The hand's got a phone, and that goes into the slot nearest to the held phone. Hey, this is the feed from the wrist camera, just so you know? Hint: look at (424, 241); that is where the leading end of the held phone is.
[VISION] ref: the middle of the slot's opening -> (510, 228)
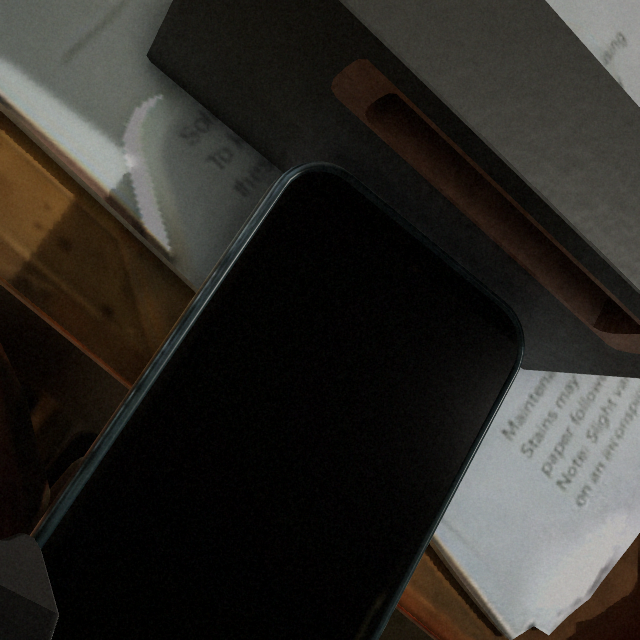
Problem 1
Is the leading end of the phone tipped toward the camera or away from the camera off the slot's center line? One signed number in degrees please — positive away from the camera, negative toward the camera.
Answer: -0.2
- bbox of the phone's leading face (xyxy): [326, 161, 515, 313]
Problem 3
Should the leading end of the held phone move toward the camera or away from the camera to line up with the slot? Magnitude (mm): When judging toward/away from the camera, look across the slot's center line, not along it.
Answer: toward, 21.1 mm
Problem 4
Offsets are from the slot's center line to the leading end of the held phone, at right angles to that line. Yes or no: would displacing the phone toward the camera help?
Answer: Yes
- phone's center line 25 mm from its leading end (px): (376, 321)
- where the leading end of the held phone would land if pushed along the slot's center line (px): (430, 231)
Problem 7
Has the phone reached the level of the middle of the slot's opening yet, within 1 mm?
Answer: no
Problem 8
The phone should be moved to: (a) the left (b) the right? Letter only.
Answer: b
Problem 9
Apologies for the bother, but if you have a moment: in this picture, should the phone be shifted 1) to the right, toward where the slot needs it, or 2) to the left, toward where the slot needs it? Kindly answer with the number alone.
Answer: 1
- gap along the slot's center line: 3.2 mm
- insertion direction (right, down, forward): [0.51, -0.82, 0.25]
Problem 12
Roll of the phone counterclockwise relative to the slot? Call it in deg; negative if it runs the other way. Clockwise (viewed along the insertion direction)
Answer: 3.2
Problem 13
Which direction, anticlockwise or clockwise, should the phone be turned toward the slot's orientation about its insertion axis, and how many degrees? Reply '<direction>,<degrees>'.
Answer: clockwise,3.2
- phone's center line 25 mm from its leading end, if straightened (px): (376, 321)
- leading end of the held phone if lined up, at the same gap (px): (504, 239)
